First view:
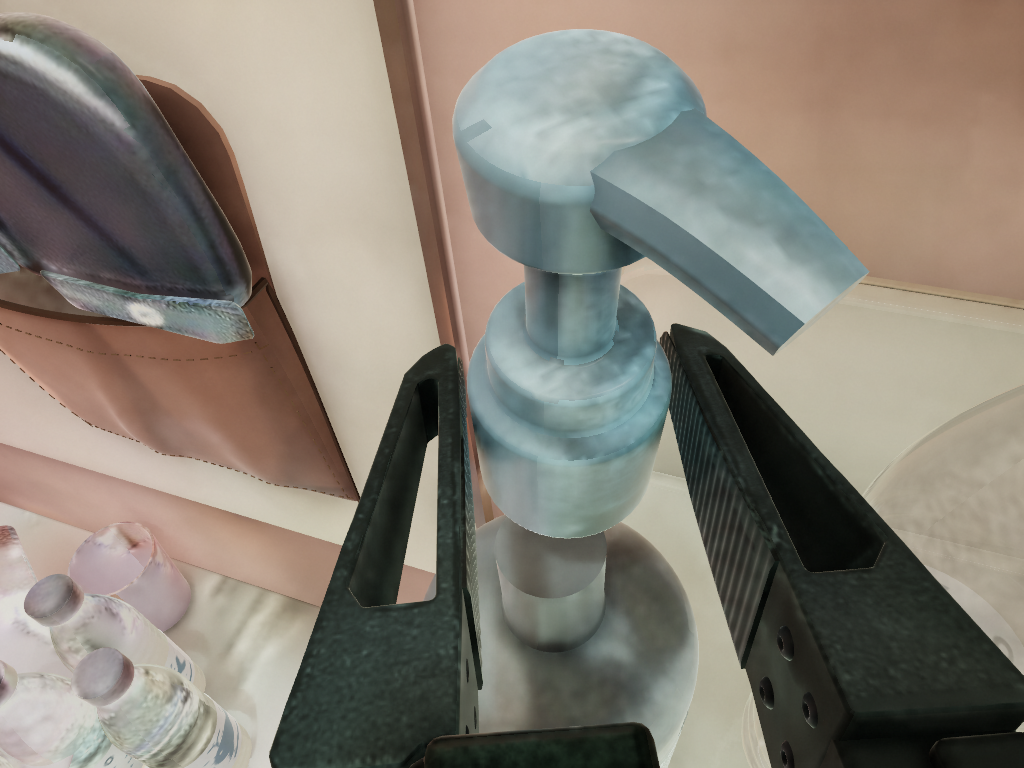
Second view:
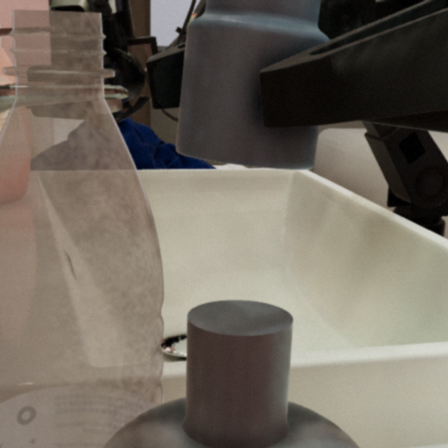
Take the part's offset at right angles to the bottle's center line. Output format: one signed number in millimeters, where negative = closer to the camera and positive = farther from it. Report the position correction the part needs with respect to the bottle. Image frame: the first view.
1.9
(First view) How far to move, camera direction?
1.9 mm away from the camera.
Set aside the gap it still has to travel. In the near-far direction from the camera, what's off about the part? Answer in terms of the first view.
It's too near the camera.
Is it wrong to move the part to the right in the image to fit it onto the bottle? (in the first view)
Yes
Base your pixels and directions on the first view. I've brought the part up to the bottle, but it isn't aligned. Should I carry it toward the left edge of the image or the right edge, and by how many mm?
The left edge, 3.4 mm
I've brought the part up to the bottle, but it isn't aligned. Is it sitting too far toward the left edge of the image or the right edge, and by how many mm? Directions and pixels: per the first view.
The right edge, 3.4 mm
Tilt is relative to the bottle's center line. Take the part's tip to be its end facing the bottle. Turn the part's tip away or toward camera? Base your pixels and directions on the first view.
toward
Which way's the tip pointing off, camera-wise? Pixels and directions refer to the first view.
Away from the camera.
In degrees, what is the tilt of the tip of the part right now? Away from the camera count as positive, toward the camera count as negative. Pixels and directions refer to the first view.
+7°
